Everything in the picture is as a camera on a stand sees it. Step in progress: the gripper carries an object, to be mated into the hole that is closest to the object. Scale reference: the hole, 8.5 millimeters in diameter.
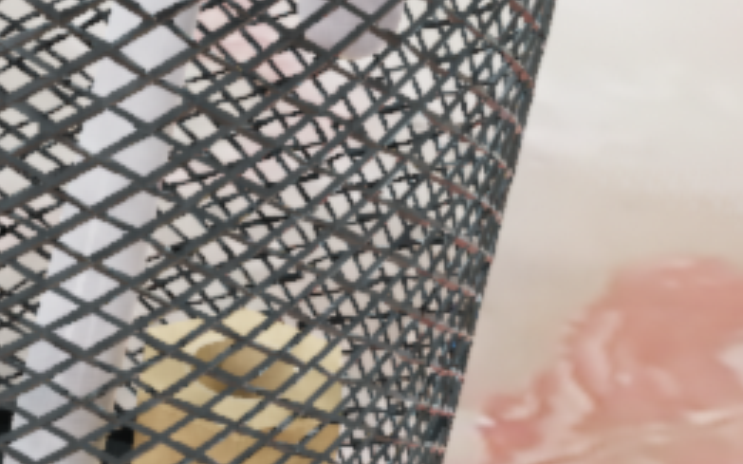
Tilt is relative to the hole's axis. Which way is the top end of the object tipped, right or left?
It's tipped left.
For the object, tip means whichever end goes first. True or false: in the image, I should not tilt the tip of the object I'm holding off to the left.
False
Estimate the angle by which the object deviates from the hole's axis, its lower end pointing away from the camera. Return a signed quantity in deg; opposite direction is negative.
1
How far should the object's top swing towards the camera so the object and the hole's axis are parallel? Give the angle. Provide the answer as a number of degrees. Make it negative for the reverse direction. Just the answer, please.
-1
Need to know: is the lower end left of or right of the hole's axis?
Right
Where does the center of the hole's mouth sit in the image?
[242, 368]
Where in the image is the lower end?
[348, 54]
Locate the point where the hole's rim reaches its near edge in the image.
[238, 398]
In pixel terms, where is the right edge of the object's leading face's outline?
[391, 56]
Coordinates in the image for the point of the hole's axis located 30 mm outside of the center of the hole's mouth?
[284, 16]
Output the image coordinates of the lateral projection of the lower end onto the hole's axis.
[280, 42]
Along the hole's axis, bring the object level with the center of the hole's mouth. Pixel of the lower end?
[303, 380]
